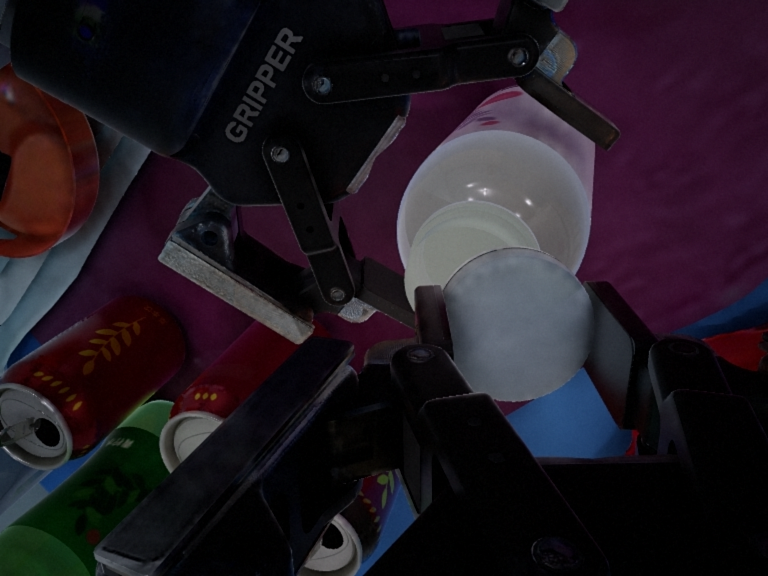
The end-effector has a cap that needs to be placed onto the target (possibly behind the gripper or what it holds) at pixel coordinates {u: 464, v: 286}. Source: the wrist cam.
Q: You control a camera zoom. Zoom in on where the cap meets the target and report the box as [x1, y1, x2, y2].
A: [350, 70, 740, 460]
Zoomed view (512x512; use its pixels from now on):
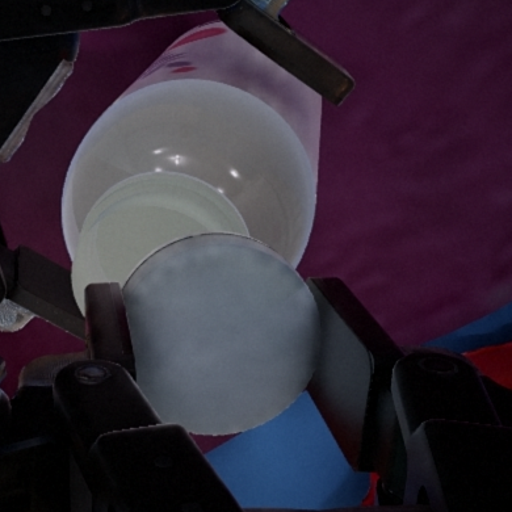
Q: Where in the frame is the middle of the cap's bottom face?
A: (209, 324)
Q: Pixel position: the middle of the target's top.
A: (150, 283)
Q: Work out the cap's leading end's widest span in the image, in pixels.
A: 198
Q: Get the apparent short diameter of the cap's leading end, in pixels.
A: 181
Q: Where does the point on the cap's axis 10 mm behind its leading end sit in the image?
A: (217, 342)
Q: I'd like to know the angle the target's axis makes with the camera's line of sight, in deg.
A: 26
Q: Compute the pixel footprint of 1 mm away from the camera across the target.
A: 4.2
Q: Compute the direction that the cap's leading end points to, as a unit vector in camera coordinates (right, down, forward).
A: [0.04, -0.30, 0.95]
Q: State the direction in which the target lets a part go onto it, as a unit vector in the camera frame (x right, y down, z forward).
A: [0.28, -0.40, 0.87]
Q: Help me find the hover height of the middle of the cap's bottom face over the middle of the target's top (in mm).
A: 9.2
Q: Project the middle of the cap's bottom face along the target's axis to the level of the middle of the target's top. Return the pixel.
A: (214, 305)
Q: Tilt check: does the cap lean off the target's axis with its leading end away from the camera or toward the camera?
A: Away
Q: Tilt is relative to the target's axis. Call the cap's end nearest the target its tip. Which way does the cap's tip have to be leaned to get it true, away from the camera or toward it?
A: Toward
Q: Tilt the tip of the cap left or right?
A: Right
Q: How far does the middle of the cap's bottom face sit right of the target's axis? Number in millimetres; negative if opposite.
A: 14.1
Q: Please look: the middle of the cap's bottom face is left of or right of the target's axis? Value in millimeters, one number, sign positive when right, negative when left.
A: 14.1
